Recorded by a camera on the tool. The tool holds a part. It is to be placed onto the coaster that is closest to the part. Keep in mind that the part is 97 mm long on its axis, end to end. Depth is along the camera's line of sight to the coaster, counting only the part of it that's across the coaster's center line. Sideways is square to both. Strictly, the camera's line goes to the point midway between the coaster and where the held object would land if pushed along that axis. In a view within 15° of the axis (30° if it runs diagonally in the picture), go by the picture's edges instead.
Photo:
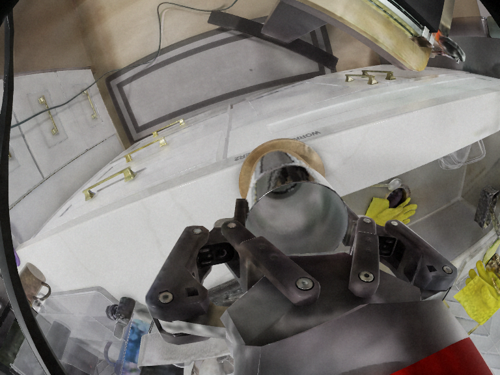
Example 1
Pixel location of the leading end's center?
(278, 173)

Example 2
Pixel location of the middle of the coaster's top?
(283, 183)

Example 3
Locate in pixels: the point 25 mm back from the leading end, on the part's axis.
(282, 183)

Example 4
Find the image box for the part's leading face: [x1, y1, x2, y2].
[255, 151, 301, 194]

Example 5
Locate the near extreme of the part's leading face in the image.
(269, 153)

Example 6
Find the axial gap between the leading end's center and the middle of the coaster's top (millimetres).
8.3

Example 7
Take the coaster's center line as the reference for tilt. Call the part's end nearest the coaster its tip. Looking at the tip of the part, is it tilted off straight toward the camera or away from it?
Away

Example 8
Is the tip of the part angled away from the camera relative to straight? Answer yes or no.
yes

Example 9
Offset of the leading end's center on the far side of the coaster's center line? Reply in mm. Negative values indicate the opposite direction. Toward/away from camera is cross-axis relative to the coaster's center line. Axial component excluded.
-17.9

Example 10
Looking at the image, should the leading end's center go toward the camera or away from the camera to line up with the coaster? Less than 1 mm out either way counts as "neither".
Away
